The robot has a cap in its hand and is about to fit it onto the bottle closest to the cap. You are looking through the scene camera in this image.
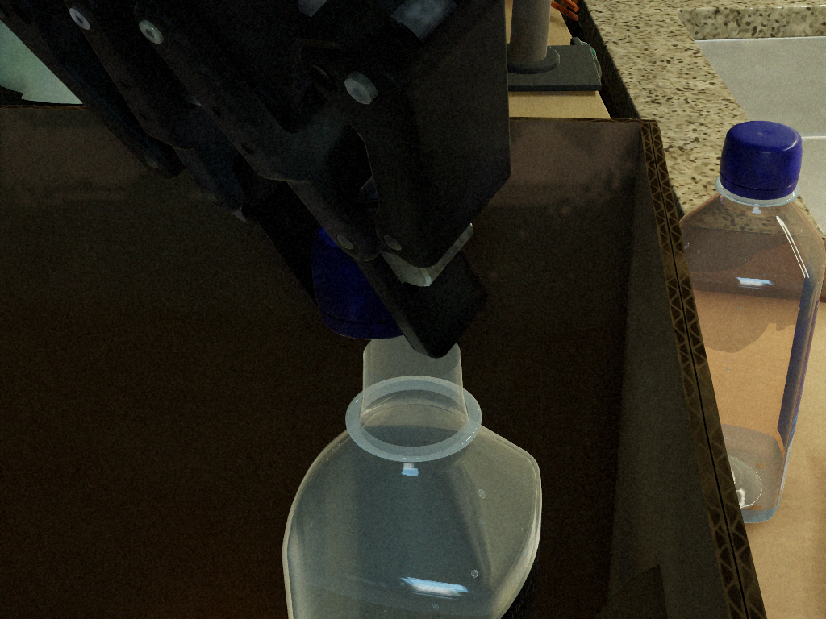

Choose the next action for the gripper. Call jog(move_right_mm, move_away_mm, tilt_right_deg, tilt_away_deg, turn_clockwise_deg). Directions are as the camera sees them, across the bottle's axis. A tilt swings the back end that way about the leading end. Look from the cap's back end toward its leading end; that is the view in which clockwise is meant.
jog(6.4, -10.4, 5, -4, 0)
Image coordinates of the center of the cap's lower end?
[383, 309]
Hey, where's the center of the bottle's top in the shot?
[411, 353]
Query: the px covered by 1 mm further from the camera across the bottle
2.4
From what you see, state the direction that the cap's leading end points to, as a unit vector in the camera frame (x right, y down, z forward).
[0.10, 0.88, 0.47]
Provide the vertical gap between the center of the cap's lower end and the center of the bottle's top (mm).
5.9
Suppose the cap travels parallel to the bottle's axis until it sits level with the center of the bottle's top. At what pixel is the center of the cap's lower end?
[384, 330]
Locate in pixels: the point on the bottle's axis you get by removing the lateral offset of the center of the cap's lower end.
[411, 332]
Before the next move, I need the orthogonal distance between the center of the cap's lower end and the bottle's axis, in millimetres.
12.3
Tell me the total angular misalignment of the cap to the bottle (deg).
6
